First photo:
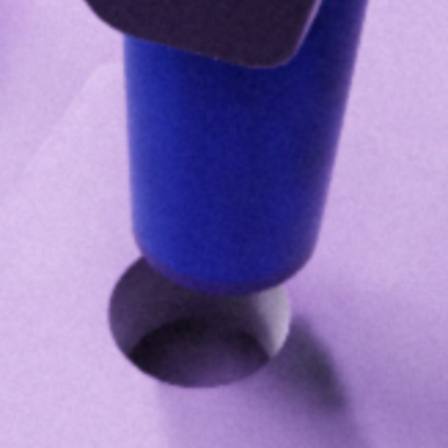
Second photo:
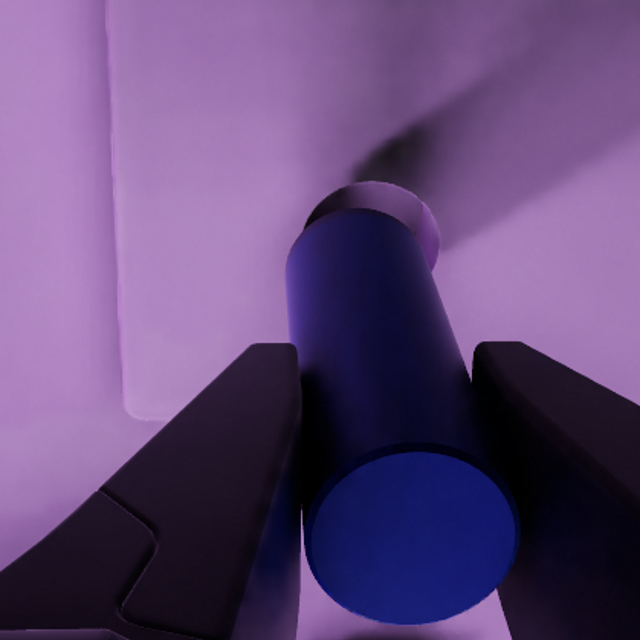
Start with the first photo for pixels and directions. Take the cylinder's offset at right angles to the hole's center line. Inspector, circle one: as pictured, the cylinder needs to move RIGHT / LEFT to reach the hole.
Left
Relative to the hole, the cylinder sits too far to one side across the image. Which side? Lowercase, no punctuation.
right
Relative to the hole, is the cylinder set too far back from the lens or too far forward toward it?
Too far back from the lens, 2.0 mm.
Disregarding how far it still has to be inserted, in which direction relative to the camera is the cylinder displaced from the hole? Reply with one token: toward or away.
away
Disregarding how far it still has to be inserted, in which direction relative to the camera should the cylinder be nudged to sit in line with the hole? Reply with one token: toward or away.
toward
